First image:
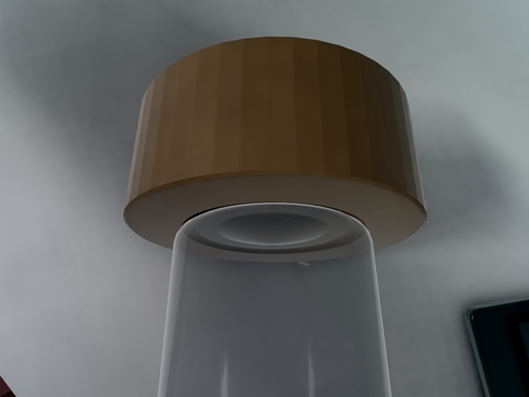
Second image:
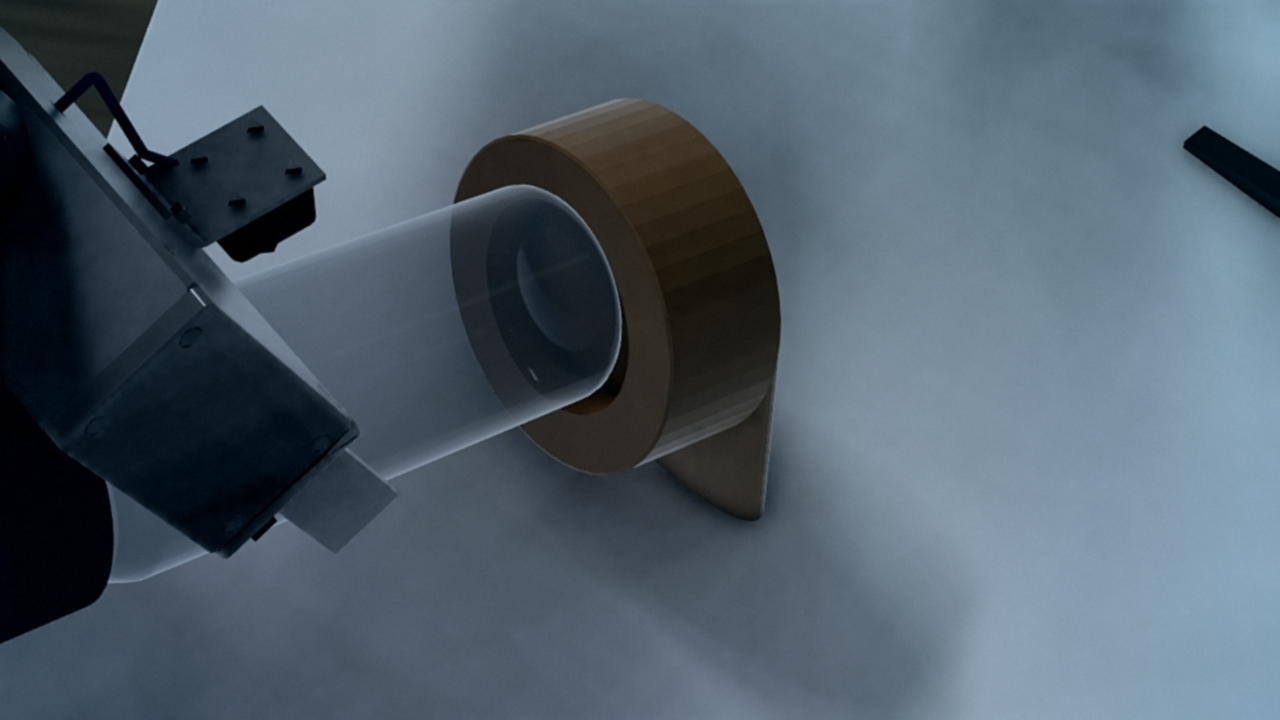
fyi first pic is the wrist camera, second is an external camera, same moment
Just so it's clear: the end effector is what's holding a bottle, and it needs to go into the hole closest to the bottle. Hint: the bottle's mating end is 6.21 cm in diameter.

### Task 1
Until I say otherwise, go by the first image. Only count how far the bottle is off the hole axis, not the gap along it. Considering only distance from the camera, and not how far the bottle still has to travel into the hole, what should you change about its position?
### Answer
Move it farther from the camera
